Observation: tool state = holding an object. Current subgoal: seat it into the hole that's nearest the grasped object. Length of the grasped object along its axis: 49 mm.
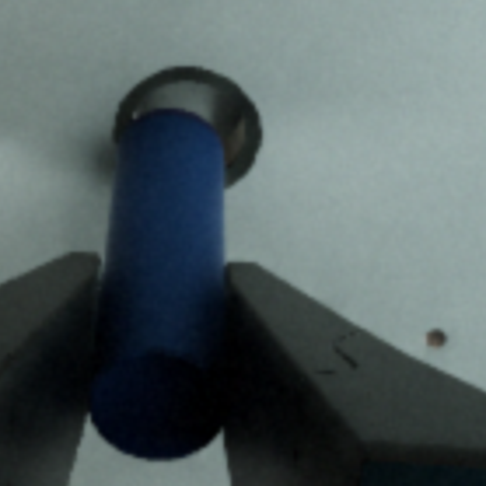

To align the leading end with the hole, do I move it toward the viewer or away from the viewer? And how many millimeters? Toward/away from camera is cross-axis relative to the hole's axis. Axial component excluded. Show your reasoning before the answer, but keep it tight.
Leading end at [169, 153], hole at [187, 132]
Gap along the axis ≈ 0.2 mm
Pushed straight in, it lands at [169, 152]
Its miss has a component of 20.5 px away from the viewer
Scale that way ≈ 5.88 px/mm
Offset = 20.5 / 5.88 = 3.5 mm
Answer: toward, 3.5 mm

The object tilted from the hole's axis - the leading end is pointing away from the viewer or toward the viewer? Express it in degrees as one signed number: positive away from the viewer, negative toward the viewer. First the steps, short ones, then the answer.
If it were straight, the object would be seen about 34° from end-on
It's seen about 34° from end-on
Its tail end leans 34 - 34 = 0°
Answer: 0
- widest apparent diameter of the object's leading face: 108 px
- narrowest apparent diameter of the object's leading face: 93 px
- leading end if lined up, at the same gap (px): [187, 133]
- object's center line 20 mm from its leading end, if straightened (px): [165, 240]
